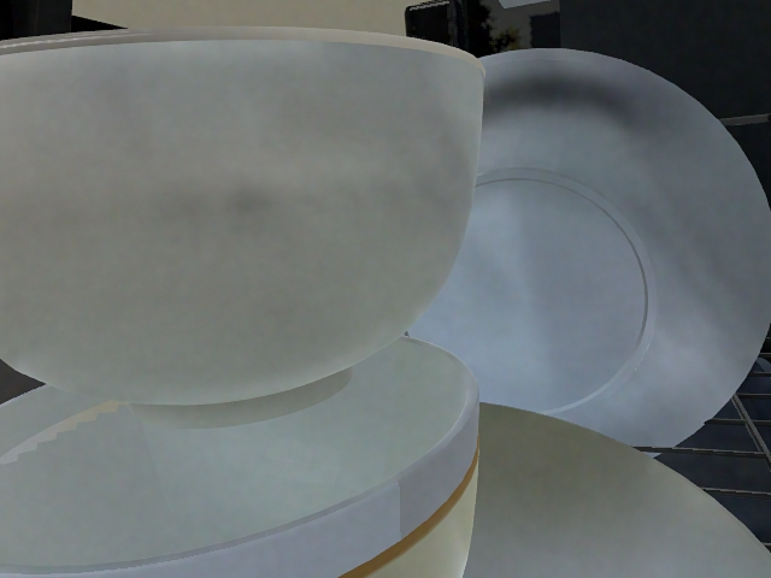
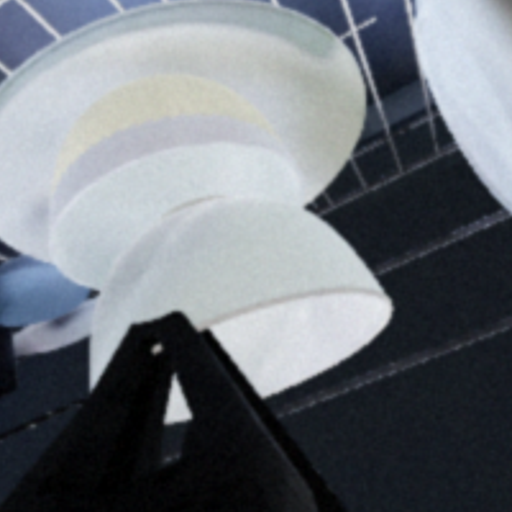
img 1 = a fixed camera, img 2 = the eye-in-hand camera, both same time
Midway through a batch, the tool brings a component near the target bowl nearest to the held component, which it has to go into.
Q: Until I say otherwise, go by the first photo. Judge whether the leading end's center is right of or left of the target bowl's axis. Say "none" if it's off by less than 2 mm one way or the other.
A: right

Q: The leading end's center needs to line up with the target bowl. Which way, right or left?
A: left
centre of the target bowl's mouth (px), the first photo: (218, 403)

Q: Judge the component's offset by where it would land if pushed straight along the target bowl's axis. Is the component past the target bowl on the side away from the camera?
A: Yes

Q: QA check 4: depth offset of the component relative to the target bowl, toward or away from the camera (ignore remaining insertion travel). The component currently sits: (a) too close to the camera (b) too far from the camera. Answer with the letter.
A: b
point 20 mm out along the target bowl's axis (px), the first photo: (203, 316)
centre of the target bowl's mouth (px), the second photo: (183, 228)
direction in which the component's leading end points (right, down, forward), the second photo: [-0.29, -0.77, 0.57]
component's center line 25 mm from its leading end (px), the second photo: (217, 279)
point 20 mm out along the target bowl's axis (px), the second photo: (194, 269)
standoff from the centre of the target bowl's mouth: 2.2 mm
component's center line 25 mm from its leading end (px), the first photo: (231, 275)
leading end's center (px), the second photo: (200, 229)
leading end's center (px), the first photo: (245, 383)
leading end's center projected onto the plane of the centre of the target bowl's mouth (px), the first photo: (247, 392)

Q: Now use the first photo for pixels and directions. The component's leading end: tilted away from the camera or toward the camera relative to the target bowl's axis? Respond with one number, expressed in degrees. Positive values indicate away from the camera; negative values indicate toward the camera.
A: -1
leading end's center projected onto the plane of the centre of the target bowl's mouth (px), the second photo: (199, 225)
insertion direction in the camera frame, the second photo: [-0.26, -0.78, 0.57]
